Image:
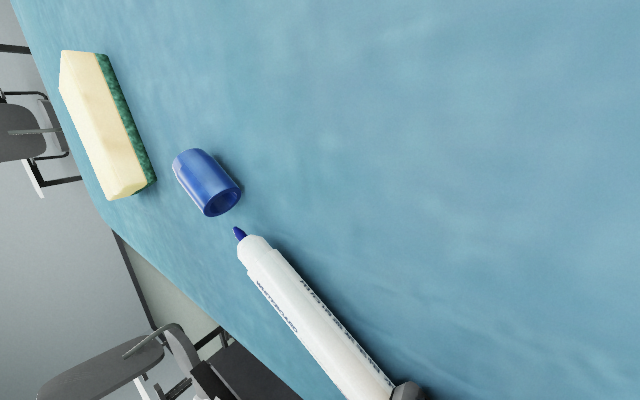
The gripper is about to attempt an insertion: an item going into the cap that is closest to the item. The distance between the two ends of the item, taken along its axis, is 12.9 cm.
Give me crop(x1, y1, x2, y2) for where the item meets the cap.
crop(170, 170, 290, 290)
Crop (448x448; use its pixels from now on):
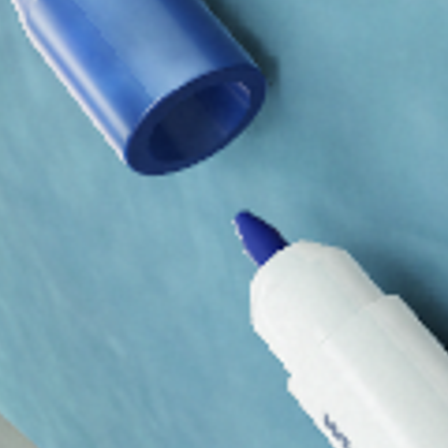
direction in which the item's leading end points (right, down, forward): [-0.68, -0.69, 0.25]
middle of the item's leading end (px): (240, 215)
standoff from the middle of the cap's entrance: 12 mm
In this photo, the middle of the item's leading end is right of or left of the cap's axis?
left
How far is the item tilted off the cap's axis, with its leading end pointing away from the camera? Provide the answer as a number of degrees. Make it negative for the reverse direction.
-0.2
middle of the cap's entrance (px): (200, 123)
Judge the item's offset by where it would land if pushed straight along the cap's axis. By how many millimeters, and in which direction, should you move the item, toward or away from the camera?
2 mm toward the camera
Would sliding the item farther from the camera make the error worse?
Yes
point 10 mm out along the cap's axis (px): (248, 181)
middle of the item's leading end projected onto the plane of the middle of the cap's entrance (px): (183, 144)
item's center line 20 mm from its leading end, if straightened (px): (341, 342)
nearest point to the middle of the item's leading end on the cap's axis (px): (258, 194)
